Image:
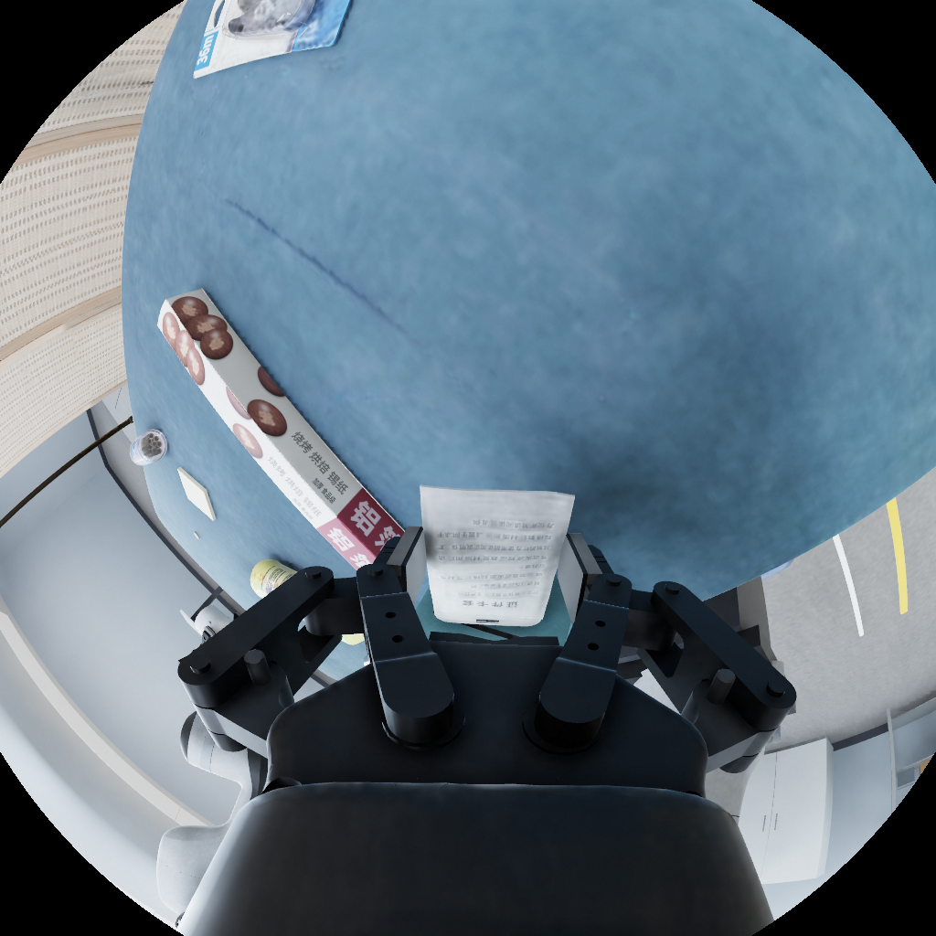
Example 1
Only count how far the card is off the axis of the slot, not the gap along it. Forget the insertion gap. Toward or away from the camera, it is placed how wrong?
Too far away from the camera
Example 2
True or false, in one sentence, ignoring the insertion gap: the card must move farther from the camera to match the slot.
False, it must not move farther from the camera.
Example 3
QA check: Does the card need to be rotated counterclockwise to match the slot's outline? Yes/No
No
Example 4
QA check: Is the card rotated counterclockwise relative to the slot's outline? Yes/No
Yes
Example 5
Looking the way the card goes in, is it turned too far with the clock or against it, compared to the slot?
Against it
